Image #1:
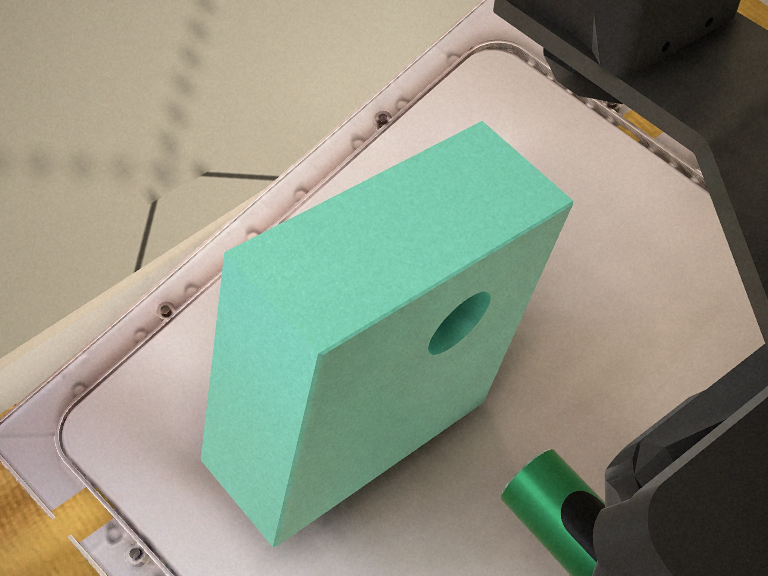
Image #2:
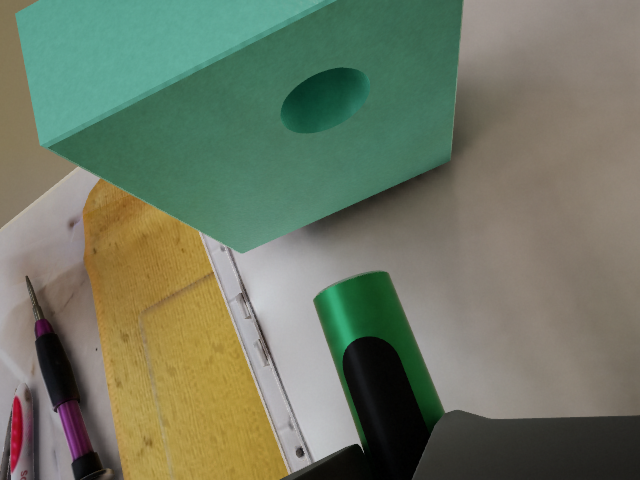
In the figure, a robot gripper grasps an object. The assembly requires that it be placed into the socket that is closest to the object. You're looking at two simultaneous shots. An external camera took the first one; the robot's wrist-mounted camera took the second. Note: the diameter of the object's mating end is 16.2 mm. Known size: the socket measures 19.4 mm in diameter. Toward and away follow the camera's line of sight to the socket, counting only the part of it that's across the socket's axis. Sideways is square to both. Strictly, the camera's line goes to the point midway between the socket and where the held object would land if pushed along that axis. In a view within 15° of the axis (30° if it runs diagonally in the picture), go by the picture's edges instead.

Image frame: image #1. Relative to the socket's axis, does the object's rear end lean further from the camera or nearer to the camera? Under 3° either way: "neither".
neither
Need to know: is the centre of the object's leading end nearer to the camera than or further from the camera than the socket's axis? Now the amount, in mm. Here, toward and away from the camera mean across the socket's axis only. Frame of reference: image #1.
1 mm further
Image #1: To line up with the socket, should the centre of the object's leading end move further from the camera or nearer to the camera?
nearer
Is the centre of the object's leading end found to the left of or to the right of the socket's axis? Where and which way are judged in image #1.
left
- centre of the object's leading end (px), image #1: (525, 472)
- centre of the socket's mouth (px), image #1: (459, 323)
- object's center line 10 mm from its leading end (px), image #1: (557, 506)
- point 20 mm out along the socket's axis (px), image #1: (520, 383)
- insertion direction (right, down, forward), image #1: [-0.65, -0.66, 0.38]
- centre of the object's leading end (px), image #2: (349, 284)
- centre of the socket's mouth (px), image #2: (325, 103)
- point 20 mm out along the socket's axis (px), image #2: (363, 187)
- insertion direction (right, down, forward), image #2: [-0.35, -0.88, 0.32]
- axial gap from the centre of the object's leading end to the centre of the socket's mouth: 34 mm
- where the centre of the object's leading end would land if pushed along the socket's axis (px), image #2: (292, 142)
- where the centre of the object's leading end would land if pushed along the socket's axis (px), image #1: (420, 365)
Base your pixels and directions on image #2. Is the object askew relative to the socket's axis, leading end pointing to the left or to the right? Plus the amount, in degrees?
1° right
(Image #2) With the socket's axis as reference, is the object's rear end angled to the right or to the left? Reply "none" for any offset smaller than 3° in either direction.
none
